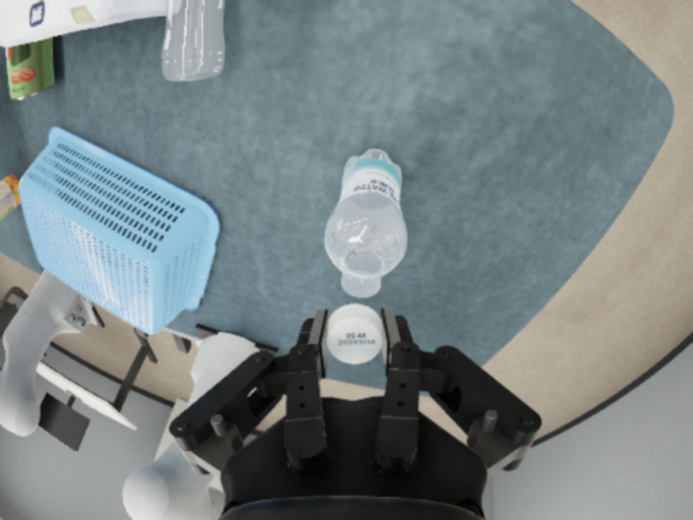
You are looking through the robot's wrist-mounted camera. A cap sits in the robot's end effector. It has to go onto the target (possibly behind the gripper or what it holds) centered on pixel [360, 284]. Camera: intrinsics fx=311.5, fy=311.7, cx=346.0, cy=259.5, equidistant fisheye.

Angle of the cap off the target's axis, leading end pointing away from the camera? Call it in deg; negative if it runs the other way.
23
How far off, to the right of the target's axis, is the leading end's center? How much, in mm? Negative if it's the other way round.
0
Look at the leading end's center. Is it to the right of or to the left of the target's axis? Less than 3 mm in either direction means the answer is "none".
none
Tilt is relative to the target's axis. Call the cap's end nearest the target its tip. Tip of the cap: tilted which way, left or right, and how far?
4° to the left
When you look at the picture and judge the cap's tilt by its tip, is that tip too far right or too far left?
The tip is too far left.
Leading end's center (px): (354, 327)
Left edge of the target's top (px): (340, 282)
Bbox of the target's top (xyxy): [341, 270, 380, 297]
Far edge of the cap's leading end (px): (352, 350)
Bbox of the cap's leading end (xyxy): [327, 303, 382, 349]
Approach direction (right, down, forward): [0.11, -0.66, 0.74]
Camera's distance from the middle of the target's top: 19.5 cm
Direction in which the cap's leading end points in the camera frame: [0.03, -0.33, 0.94]
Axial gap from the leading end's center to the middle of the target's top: 33 mm
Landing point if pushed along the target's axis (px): (360, 284)
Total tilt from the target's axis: 23°
